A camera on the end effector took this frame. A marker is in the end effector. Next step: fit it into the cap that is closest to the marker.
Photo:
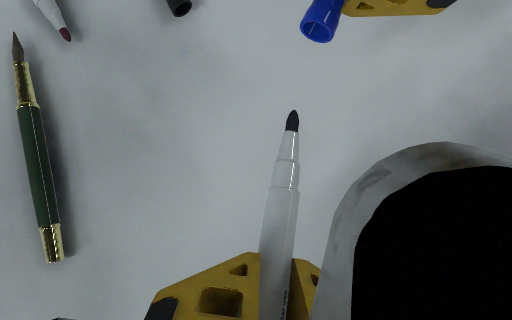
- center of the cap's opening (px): (316, 31)
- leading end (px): (294, 110)
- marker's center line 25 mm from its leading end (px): (285, 178)
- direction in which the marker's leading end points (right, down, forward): [0.15, -0.97, 0.21]
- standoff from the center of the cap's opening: 34 mm
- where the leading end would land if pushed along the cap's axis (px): (328, 33)
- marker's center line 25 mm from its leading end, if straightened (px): (266, 172)

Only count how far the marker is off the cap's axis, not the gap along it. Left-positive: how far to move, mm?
5 mm

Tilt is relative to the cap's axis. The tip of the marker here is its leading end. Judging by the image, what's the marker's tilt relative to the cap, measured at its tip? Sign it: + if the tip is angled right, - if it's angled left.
-15.5°

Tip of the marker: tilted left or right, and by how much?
Left by 15.5°

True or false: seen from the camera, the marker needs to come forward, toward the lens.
False

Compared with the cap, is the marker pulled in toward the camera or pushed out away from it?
Pulled in
